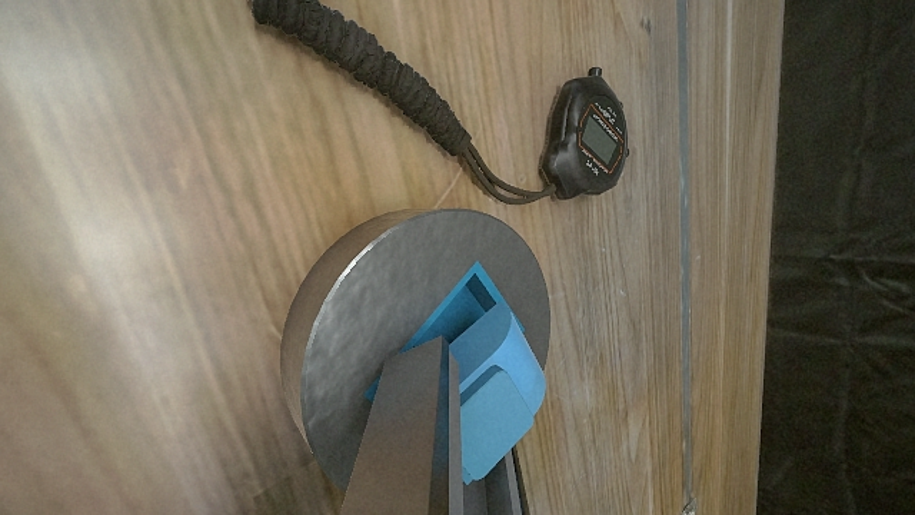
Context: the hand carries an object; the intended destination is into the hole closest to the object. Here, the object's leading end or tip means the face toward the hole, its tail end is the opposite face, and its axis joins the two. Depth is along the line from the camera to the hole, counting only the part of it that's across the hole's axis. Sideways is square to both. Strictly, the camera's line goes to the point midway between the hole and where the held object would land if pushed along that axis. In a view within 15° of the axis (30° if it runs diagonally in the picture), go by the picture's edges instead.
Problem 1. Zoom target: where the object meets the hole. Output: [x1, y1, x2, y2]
[270, 195, 590, 515]
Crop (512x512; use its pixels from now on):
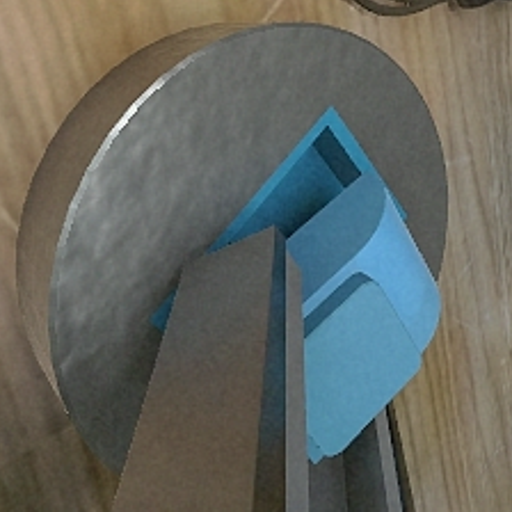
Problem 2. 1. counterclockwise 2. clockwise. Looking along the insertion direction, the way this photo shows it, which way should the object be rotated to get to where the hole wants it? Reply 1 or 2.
1
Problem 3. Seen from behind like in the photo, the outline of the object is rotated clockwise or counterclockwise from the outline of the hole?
clockwise
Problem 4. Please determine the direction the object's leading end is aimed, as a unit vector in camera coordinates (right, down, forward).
[-0.48, -0.16, 0.86]
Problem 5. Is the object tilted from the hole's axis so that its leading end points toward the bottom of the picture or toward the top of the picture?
up
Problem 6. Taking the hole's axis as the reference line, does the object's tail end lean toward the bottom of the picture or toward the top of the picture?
down
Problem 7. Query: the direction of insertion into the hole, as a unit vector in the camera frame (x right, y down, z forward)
[-0.60, -0.10, 0.79]
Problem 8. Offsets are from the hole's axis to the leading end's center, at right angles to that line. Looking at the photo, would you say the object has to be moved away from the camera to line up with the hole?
No
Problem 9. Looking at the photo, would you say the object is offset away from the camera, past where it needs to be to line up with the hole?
Yes
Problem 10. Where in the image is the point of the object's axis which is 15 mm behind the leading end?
(357, 318)
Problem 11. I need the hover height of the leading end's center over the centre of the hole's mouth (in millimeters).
7.1 mm
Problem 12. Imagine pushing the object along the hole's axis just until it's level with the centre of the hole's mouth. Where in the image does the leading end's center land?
(301, 275)
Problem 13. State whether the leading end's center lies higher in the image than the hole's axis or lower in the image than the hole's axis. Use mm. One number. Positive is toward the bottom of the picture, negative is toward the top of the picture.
+2.9
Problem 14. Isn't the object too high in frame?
No
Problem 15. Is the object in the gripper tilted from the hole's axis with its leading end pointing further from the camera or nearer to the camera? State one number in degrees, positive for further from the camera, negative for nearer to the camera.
+5
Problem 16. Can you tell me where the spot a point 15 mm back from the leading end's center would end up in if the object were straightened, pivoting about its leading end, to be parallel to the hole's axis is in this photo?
(366, 312)
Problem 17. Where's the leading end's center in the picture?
(320, 286)
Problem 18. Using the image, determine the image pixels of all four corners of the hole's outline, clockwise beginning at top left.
(327, 124), (394, 220), (269, 397), (170, 311)
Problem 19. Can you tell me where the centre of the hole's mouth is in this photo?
(298, 259)
